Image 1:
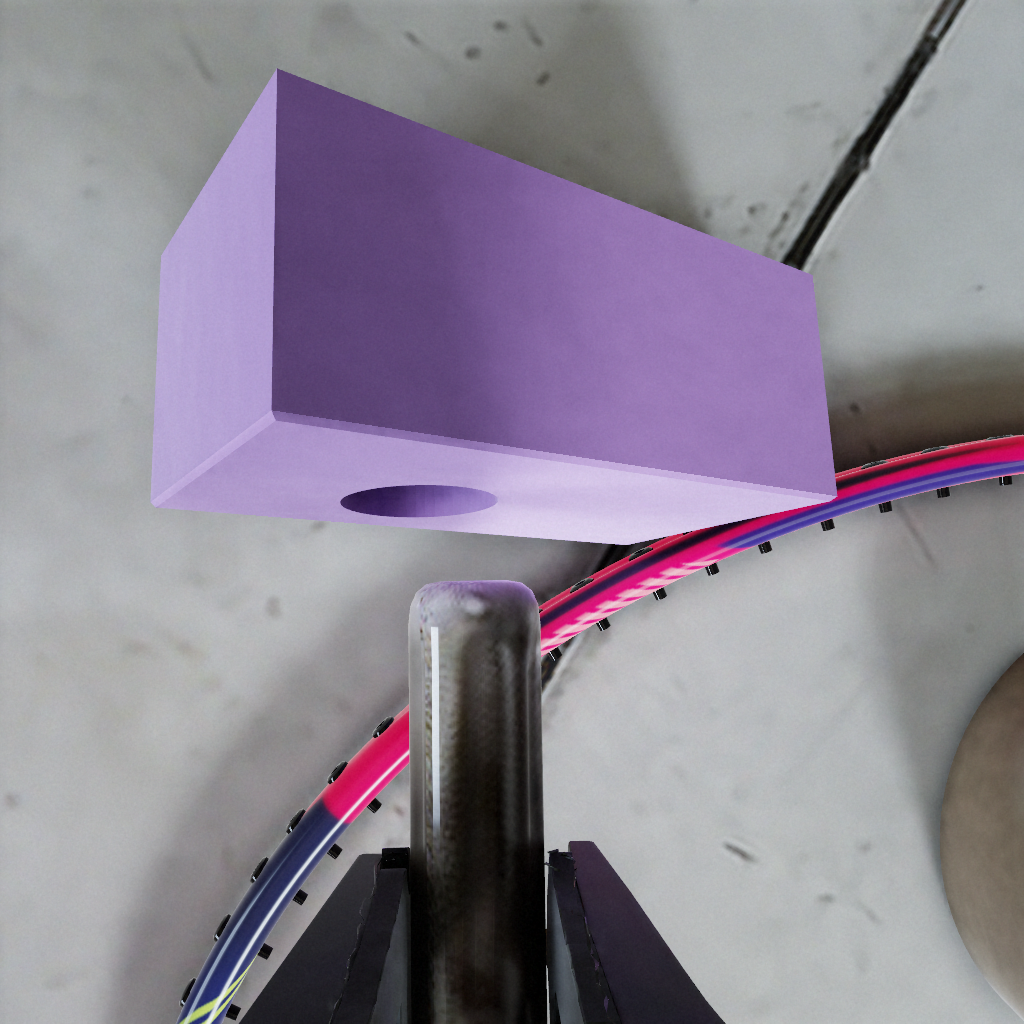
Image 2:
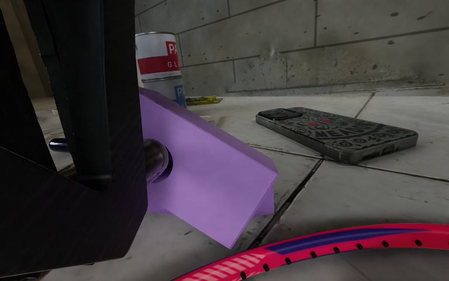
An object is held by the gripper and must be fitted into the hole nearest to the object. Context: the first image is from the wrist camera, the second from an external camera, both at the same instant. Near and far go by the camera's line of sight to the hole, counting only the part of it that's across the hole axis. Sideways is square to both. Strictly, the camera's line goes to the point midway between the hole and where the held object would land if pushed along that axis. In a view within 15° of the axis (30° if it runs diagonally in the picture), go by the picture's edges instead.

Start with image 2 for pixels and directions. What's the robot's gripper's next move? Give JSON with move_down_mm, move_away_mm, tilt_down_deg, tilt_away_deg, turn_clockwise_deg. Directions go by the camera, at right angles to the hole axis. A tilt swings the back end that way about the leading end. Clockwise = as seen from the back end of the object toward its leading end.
{"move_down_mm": 2.4, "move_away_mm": 6.8, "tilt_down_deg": -6, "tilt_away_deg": -3, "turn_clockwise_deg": 0}
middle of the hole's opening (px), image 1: (420, 502)
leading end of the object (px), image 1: (474, 580)
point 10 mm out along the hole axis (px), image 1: (421, 594)
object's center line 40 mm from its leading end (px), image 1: (479, 986)
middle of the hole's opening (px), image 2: (152, 162)
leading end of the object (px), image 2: (153, 154)
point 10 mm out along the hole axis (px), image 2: (138, 168)
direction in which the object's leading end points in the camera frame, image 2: [0.14, -0.23, 0.96]
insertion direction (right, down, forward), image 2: [0.14, -0.11, 0.98]
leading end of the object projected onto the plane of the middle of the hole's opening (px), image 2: (164, 150)
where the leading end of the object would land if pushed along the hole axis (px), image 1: (471, 492)
